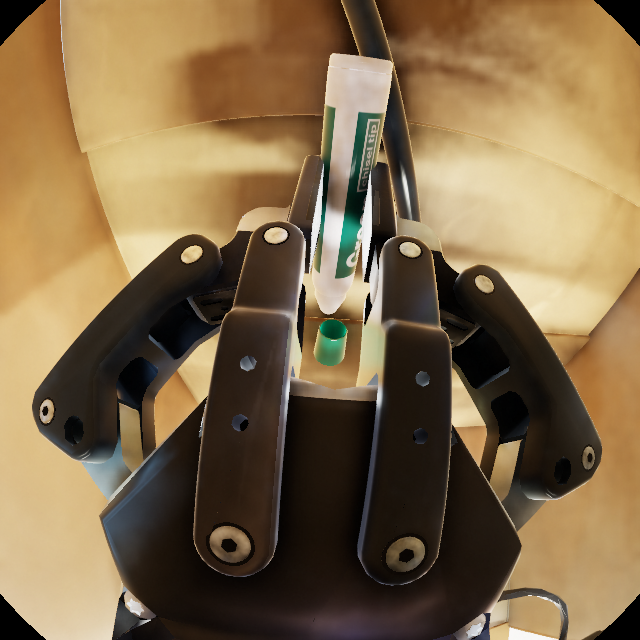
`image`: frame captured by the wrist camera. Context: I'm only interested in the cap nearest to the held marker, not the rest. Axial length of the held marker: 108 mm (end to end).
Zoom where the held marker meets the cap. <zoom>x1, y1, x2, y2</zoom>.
<zoom>250, 200, 430, 380</zoom>
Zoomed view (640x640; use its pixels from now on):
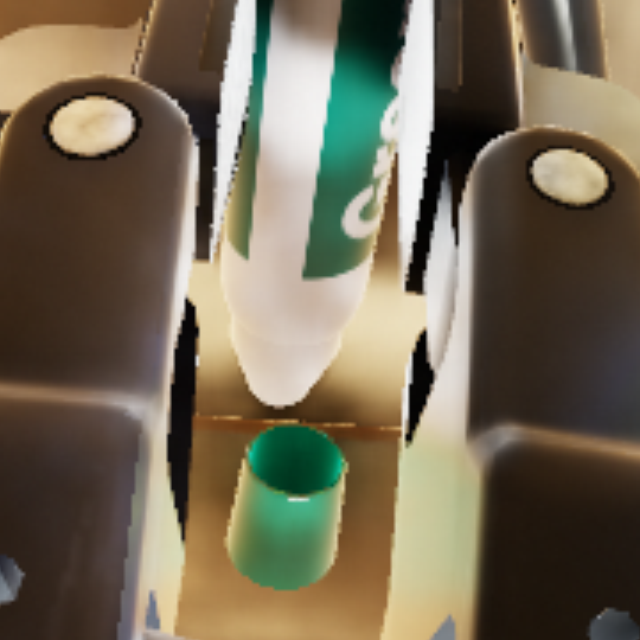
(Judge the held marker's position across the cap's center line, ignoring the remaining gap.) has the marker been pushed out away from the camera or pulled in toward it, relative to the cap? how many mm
pulled in toward the camera, 8.3 mm
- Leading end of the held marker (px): (278, 383)
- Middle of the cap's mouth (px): (295, 459)
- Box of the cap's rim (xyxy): [249, 425, 341, 494]
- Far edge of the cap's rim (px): (300, 426)
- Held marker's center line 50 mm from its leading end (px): (321, 72)
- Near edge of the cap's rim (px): (290, 494)
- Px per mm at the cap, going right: 6.3
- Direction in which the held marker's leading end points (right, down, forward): [-0.07, 0.61, 0.79]
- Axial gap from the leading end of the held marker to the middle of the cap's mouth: 23.8 mm
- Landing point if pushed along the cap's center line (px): (263, 494)
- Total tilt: 6°
